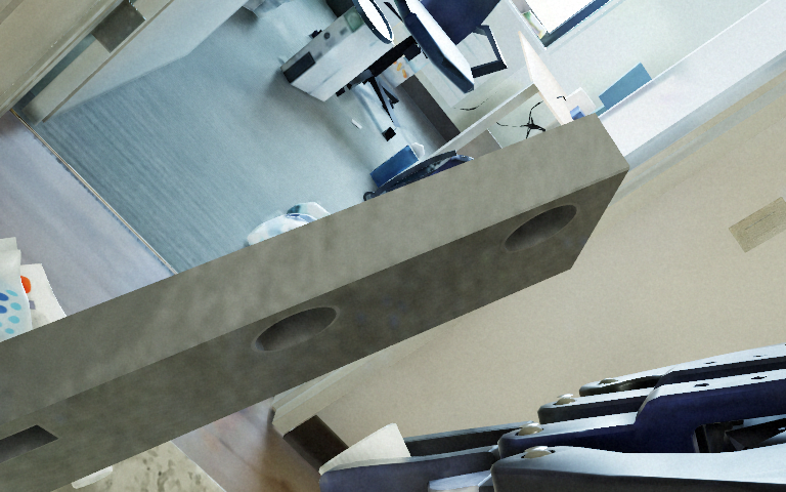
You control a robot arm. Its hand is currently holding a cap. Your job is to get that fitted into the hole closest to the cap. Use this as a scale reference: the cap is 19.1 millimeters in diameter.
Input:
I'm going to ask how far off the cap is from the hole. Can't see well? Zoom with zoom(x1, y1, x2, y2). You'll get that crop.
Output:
zoom(170, 222, 440, 492)
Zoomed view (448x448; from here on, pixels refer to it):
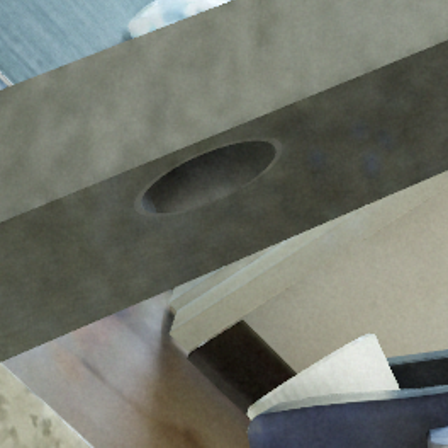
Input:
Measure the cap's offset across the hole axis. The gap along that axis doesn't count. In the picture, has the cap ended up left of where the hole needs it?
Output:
No
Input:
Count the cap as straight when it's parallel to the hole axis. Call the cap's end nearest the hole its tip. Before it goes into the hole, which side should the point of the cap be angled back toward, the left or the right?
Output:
It should be angled back toward the right.
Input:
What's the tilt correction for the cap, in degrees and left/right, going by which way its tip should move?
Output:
7° right
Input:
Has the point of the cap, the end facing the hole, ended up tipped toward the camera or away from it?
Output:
Toward the camera
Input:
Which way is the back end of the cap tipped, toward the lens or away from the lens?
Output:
Away from the lens
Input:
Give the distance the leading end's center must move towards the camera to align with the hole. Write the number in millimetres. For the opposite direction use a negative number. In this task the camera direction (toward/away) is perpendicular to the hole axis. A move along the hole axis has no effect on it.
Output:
-1.6
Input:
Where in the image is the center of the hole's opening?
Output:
(209, 177)
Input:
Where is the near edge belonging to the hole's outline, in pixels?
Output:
(199, 155)
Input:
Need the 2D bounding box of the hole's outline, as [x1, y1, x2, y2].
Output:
[141, 140, 276, 213]
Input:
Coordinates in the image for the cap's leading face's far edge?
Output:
(309, 373)
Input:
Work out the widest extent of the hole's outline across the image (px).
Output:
145 px
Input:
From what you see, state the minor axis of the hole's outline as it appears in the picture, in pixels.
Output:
47 px
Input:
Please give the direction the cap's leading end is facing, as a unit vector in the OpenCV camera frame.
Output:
[-0.52, -0.83, 0.22]
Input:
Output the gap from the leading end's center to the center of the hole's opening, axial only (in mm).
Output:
29.9 mm
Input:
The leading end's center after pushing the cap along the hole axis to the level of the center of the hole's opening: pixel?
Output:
(222, 168)
